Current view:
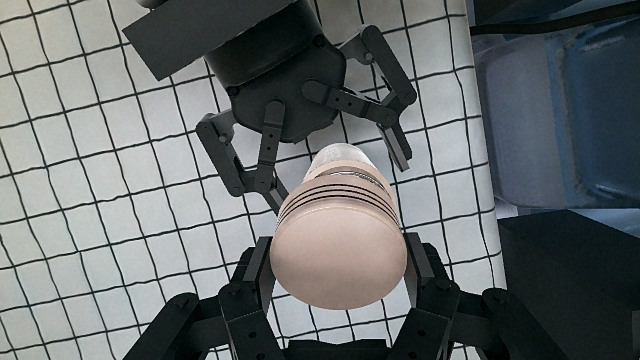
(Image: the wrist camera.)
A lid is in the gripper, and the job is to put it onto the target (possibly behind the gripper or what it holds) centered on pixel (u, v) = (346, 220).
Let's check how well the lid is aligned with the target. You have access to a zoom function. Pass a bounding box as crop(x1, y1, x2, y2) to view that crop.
crop(240, 90, 470, 320)
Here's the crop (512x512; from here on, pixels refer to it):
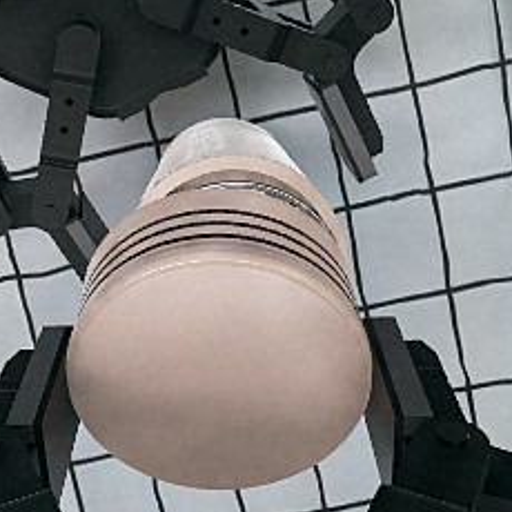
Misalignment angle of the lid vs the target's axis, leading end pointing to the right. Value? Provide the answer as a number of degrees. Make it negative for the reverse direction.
+1.8
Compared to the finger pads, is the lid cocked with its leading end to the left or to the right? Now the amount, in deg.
Right, 0.2°
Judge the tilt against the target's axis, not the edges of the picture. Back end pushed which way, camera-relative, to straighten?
Toward the camera.
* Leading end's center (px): (217, 306)
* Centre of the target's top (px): (236, 289)
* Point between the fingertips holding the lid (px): (218, 360)
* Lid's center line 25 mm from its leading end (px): (217, 379)
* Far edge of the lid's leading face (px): (227, 408)
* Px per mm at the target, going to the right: 4.0
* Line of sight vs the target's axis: 16.1°
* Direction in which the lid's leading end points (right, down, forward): [0.04, -0.49, 0.87]
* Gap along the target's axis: 13.1 mm
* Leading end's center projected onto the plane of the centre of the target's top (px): (217, 291)
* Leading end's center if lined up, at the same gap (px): (237, 305)
